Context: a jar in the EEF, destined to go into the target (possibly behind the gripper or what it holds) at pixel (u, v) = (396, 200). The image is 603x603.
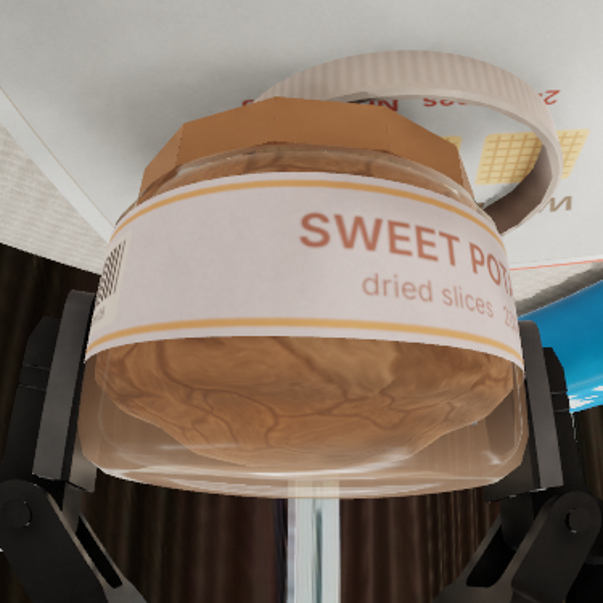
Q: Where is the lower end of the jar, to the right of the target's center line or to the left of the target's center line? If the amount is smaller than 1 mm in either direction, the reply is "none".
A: left
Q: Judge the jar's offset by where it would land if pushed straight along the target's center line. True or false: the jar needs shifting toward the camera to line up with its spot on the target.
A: False
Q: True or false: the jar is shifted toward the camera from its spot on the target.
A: True
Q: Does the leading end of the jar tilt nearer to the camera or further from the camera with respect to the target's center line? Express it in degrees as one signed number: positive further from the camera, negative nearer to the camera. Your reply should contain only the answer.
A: 2
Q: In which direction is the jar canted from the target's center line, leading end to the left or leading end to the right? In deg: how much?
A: 0°
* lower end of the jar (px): (308, 207)
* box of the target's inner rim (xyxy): [238, 99, 551, 262]
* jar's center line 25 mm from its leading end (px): (306, 309)
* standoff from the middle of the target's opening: 4.9 mm
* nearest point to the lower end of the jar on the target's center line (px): (397, 218)
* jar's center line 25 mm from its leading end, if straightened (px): (306, 310)
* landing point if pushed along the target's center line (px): (308, 189)
